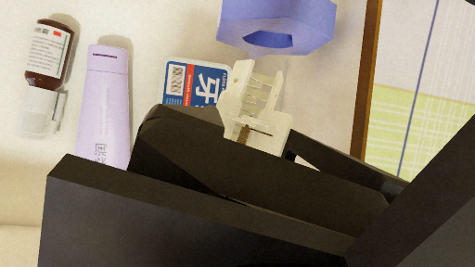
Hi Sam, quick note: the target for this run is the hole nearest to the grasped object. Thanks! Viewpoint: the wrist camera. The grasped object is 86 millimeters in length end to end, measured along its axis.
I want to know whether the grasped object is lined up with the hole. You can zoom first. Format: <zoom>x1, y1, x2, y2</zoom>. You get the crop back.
<zoom>160, 0, 380, 220</zoom>
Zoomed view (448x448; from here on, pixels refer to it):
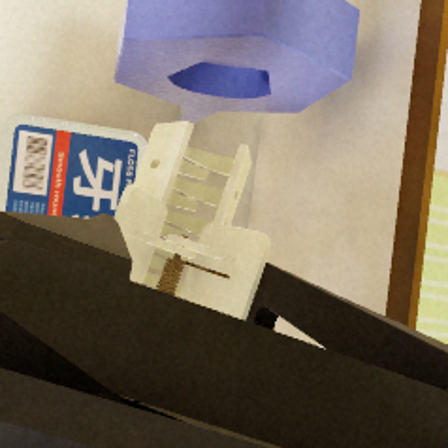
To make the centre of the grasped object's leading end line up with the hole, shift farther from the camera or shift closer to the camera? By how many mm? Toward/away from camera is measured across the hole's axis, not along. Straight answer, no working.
farther, 7.1 mm
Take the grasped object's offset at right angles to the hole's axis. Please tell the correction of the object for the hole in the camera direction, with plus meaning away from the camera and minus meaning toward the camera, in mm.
+7.1 mm
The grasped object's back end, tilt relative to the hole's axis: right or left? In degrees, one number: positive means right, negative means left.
-12.5
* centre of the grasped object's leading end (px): (207, 140)
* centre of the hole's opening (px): (223, 81)
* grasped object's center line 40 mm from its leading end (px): (164, 263)
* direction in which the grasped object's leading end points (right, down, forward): [0.33, -0.94, 0.00]
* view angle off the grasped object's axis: 76.2°
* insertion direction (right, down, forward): [0.12, -0.99, -0.01]
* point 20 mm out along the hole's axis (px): (215, 144)
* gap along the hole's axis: 20.6 mm
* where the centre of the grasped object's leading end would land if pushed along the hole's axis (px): (215, 73)
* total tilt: 12.6°
